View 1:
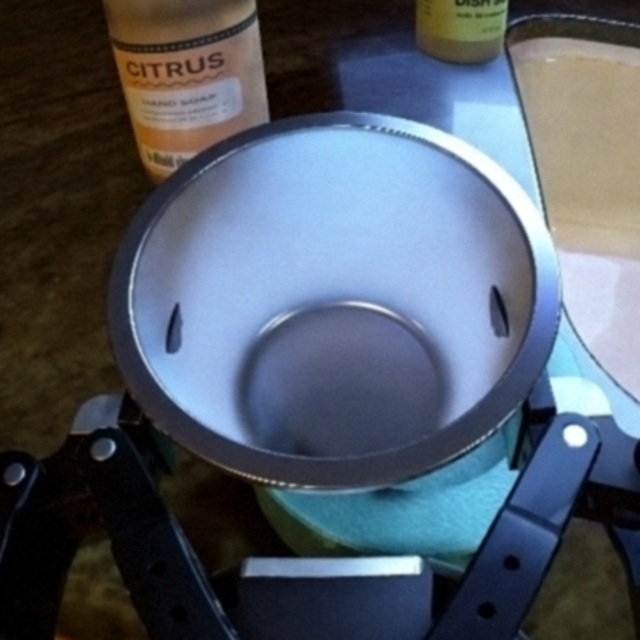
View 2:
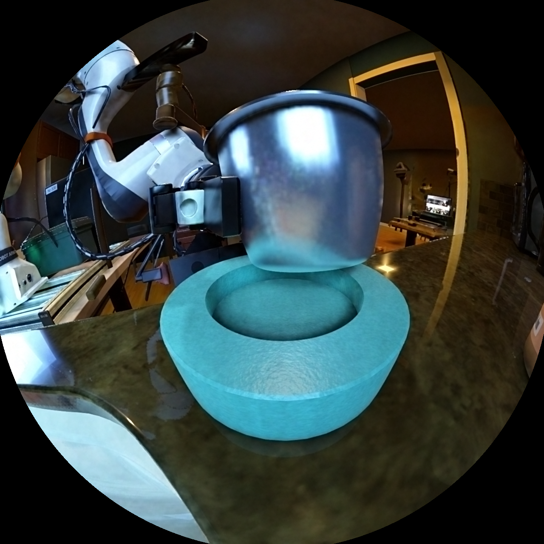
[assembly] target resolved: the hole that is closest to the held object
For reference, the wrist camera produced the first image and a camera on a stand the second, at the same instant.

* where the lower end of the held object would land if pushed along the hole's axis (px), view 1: x=342, y=402
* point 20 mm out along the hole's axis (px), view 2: x=283, y=240
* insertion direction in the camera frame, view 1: [0.08, 0.68, 0.73]
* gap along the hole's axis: 6.6 mm
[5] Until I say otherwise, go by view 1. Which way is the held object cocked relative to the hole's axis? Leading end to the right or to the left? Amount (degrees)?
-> right, 0.6°
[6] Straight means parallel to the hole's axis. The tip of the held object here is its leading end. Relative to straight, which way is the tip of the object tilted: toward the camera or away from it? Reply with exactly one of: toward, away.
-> away
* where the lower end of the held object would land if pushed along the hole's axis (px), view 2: x=311, y=270
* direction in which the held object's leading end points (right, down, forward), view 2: [0.11, 0.96, 0.24]
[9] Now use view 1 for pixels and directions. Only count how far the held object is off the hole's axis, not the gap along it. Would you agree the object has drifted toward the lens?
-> Yes
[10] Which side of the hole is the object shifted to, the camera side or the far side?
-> The camera side, 7.4 mm.
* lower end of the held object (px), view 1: x=342, y=389
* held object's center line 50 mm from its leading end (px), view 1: x=332, y=282
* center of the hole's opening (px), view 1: x=415, y=385
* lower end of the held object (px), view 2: x=312, y=258
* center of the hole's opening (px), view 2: x=284, y=286
